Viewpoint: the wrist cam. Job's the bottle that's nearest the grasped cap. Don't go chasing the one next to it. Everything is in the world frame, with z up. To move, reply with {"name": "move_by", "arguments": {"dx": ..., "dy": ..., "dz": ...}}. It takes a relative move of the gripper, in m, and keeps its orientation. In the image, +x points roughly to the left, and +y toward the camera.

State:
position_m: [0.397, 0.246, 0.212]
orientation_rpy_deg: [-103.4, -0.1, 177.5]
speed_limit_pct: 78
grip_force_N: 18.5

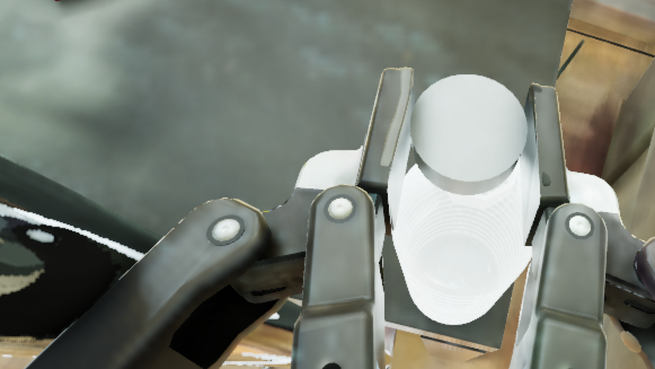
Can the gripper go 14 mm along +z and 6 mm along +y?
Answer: {"name": "move_by", "arguments": {"dx": 0.000, "dy": 0.006, "dz": 0.014}}
